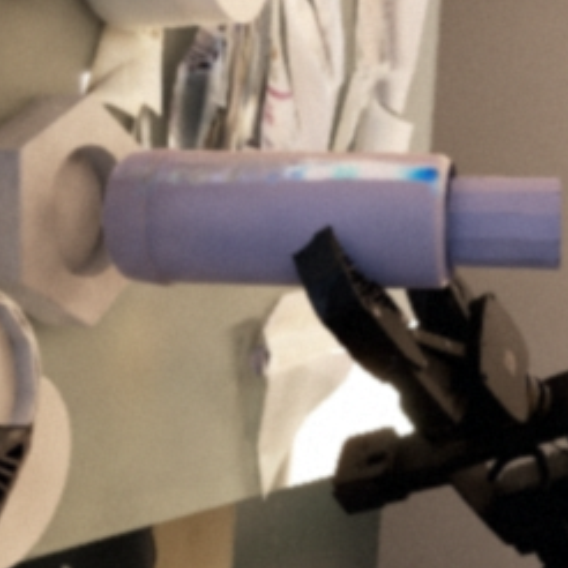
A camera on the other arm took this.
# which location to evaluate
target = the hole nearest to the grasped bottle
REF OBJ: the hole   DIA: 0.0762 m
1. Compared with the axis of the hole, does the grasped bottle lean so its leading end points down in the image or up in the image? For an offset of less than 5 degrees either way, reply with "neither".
neither
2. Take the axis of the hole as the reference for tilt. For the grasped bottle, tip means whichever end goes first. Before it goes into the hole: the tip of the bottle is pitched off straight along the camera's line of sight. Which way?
Toward the lens
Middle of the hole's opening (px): (91, 210)
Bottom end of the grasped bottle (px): (131, 215)
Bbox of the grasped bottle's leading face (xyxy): [99, 155, 159, 276]
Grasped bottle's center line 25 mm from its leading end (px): (173, 216)
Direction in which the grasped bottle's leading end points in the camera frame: [-0.97, 0.00, 0.25]
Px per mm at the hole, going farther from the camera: 1.1
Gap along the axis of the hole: 28.8 mm
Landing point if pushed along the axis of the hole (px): (88, 214)
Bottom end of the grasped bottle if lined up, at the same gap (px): (134, 212)
